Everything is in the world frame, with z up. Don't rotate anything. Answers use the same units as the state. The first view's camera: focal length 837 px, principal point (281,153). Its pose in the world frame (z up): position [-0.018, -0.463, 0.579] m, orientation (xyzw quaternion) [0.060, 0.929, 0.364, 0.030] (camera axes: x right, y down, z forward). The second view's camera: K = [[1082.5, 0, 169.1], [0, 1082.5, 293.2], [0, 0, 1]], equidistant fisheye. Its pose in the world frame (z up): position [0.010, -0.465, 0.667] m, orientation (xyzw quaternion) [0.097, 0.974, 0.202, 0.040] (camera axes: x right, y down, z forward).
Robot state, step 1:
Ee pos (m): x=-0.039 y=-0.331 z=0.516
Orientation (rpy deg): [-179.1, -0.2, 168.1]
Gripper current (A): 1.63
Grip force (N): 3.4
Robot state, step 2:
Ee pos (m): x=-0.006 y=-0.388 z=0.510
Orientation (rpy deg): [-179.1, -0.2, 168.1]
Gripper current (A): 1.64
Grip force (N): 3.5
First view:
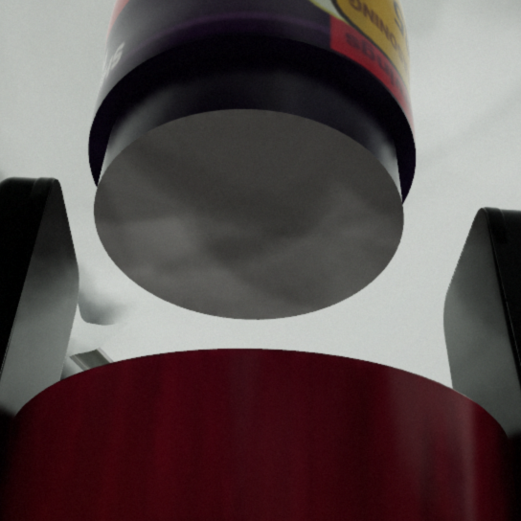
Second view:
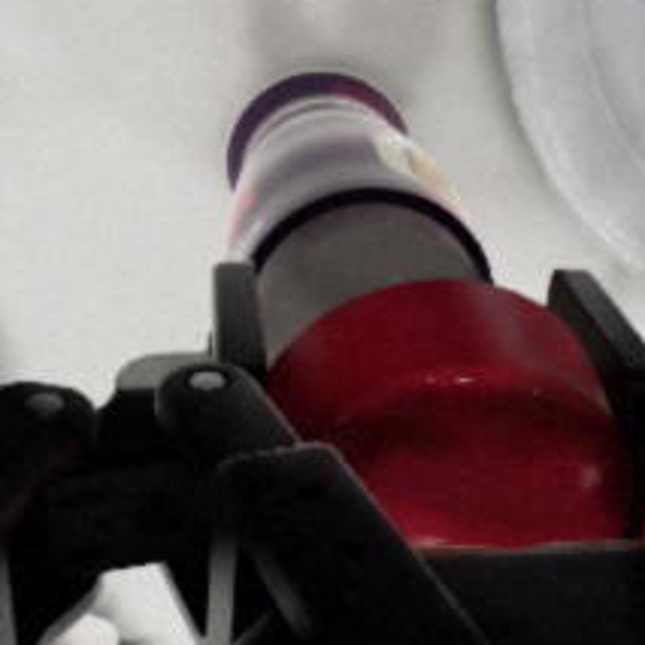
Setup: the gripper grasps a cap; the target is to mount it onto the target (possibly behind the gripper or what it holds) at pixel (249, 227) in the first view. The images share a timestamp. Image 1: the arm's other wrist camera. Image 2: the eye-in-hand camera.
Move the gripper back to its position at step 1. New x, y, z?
x=-0.039 y=-0.331 z=0.516
